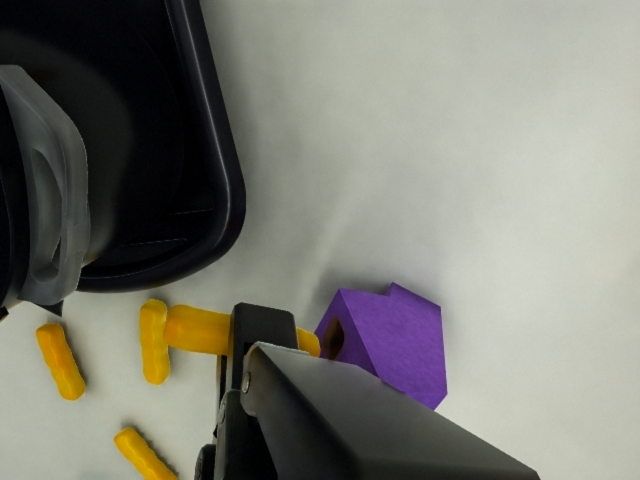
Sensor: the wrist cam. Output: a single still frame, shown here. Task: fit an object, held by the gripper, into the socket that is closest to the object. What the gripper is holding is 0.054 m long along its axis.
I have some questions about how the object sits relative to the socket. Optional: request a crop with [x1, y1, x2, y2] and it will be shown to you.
[160, 230, 410, 480]
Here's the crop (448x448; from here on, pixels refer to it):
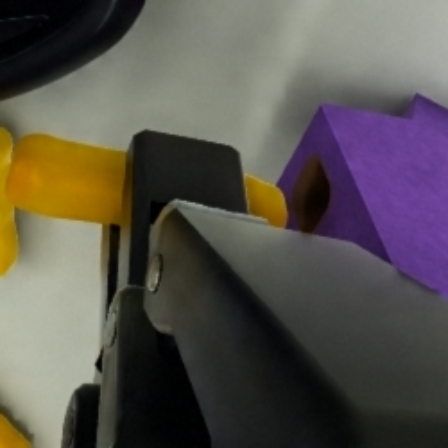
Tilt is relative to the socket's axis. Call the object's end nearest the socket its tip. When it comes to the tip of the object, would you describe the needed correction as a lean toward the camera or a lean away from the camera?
Away
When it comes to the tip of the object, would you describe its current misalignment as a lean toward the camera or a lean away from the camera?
Toward
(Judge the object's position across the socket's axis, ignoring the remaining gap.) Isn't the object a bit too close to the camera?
Yes
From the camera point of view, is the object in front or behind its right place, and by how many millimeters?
In front, 6.9 mm
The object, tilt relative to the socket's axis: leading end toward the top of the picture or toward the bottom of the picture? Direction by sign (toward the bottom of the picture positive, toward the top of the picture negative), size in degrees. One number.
4
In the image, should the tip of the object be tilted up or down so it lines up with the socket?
up
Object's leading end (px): x=280, y=220
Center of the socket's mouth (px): x=310, y=195
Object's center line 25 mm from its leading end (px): x=163, y=197
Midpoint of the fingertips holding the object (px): x=172, y=177
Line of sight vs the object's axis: 68 deg
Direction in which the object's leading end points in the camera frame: [0.91, 0.27, 0.33]
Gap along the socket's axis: 10.3 mm
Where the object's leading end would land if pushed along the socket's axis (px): x=323, y=224
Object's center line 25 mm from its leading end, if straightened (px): x=164, y=208
